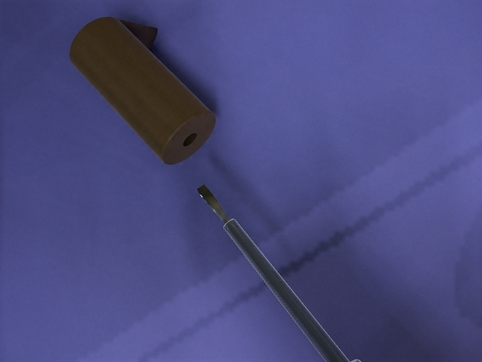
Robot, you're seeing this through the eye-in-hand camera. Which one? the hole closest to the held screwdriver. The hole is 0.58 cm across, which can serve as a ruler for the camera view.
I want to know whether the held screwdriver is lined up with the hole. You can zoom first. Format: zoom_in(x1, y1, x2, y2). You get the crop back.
zoom_in(80, 90, 260, 270)
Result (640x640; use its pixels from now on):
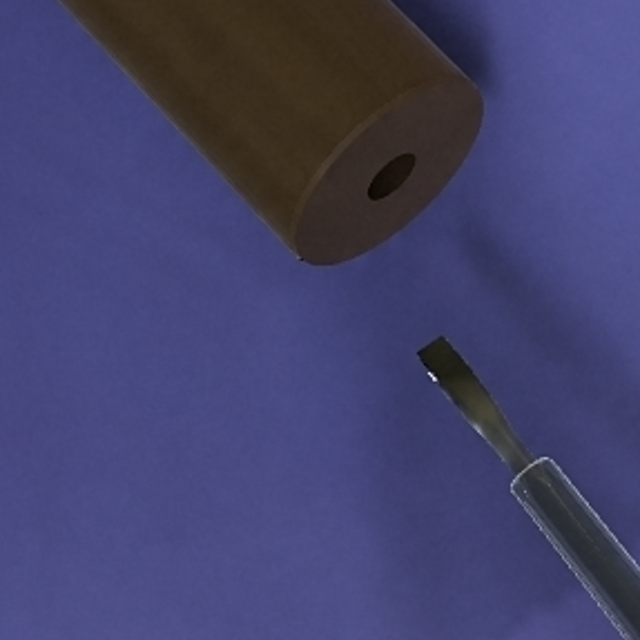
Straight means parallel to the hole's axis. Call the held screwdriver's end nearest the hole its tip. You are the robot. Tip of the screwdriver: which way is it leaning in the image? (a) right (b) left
a
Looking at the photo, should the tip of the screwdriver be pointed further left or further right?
It should be pointed further left.
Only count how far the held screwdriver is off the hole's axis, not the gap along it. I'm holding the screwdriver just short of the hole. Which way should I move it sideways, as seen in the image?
Right.
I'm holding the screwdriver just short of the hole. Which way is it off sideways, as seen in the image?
Left.
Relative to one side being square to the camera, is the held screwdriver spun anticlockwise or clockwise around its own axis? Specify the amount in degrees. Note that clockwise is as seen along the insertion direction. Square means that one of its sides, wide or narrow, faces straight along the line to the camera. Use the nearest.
clockwise, 12°
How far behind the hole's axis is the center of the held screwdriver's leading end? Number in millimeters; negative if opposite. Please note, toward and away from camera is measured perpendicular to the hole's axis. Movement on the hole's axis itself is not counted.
-3.5
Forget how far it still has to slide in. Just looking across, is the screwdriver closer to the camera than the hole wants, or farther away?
closer
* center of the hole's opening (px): (391, 176)
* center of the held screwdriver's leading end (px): (429, 344)
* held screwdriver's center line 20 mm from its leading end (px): (569, 523)
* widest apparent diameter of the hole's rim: 63 px
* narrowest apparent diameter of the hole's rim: 25 px
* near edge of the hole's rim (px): (383, 166)
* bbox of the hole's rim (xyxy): [367, 152, 415, 200]
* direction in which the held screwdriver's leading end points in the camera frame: [-0.61, -0.74, 0.27]
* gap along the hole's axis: 15.4 mm
